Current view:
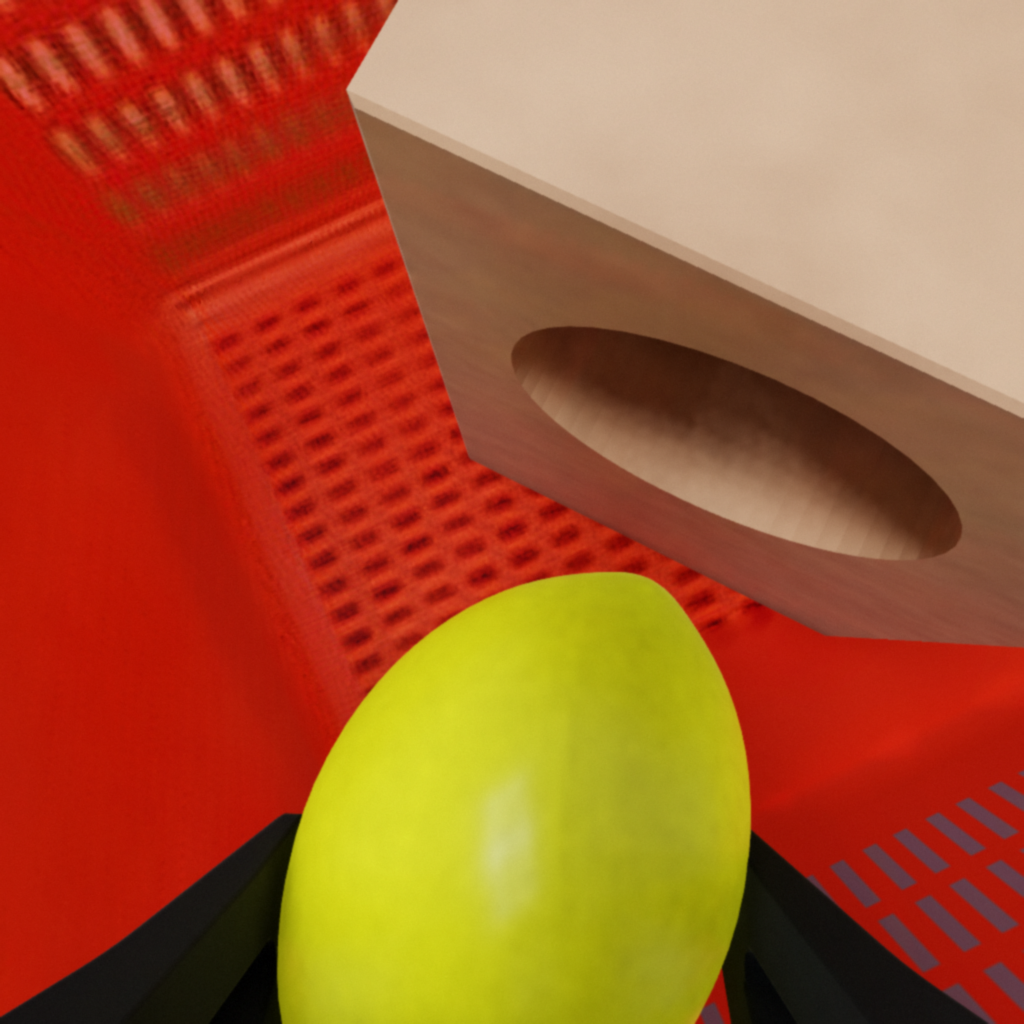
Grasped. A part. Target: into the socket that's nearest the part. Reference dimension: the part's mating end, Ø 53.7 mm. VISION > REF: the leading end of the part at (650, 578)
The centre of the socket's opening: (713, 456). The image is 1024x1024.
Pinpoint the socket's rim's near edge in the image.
(755, 371)
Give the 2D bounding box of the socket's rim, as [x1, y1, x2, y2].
[511, 327, 961, 559]
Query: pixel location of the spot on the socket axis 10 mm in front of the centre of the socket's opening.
(679, 525)
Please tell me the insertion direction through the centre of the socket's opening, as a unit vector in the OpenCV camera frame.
[0.45, -0.88, 0.12]
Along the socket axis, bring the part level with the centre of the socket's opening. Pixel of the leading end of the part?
(706, 462)
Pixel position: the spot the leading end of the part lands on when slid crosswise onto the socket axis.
(654, 577)
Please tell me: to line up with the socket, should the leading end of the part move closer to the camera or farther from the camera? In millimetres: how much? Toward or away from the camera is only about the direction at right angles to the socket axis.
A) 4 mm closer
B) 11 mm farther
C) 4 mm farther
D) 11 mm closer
A
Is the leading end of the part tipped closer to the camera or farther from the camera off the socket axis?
closer
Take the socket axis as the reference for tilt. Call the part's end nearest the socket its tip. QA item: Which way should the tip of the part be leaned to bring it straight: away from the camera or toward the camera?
The tip should be leaned 6° away from the camera.
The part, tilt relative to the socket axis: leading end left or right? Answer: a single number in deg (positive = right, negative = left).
0
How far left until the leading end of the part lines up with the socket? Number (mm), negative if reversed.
0
